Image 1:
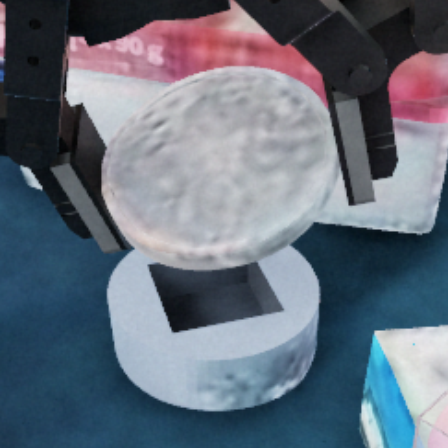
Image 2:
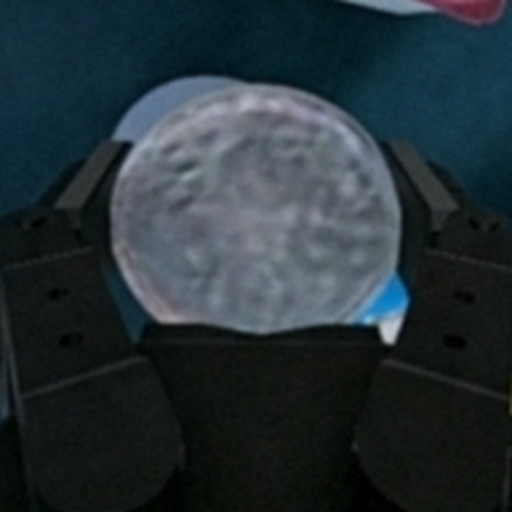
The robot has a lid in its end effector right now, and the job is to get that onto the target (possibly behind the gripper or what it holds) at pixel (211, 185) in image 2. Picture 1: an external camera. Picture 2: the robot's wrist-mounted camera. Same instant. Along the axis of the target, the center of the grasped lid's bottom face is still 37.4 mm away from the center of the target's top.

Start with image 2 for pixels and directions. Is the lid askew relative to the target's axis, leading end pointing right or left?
right
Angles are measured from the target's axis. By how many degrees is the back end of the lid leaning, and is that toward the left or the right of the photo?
12.8°, toward the left.
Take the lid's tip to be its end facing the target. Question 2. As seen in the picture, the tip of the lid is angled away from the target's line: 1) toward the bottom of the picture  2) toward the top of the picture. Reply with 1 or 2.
2
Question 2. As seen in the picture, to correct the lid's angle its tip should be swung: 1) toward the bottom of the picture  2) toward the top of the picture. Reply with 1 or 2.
1
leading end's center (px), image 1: (219, 170)
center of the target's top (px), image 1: (212, 285)
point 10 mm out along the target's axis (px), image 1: (211, 257)
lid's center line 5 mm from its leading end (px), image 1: (214, 158)
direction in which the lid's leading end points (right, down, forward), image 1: [0.31, 0.58, 0.75]
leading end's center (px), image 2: (254, 214)
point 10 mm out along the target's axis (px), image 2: (218, 192)
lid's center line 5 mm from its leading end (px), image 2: (254, 229)
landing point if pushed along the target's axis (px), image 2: (220, 182)
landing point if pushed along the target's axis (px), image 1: (222, 284)
